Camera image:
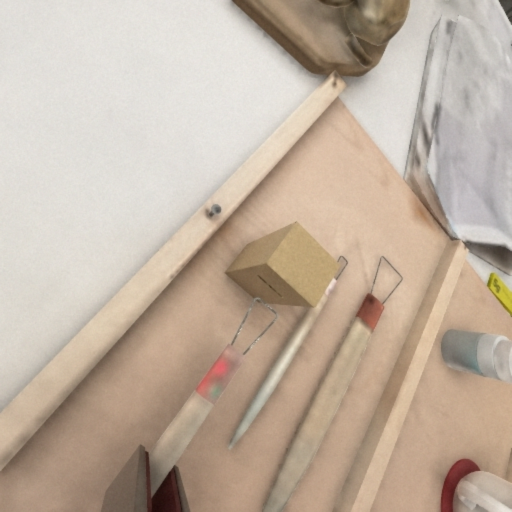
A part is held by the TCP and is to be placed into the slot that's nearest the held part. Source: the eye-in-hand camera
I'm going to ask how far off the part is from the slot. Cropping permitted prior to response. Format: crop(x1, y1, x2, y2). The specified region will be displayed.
crop(180, 220, 350, 390)
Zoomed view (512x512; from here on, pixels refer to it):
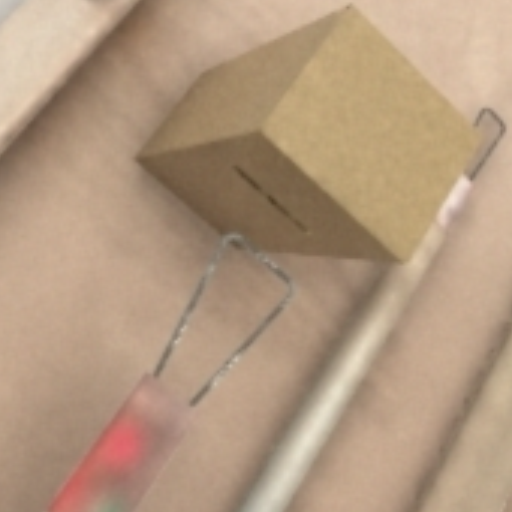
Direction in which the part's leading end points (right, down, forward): [0.58, -0.74, 0.34]
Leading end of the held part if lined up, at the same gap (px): (247, 235)
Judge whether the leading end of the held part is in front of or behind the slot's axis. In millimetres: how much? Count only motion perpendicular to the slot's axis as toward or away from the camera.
Hard to tell from this view: somewhere between 2.0 mm behind and 12.0 mm behind. I'd look again from closer, or from another side.
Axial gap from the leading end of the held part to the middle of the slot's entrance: 9.7 mm
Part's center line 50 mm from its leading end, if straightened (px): (129, 457)
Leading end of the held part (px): (265, 257)
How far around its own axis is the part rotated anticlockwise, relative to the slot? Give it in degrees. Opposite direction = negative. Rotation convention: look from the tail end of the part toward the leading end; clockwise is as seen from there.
0
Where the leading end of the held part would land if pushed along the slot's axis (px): (289, 222)
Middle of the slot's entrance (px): (272, 200)
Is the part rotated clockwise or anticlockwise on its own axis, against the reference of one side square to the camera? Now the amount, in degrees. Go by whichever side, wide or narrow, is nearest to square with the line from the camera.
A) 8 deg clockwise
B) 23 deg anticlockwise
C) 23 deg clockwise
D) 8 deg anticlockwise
C
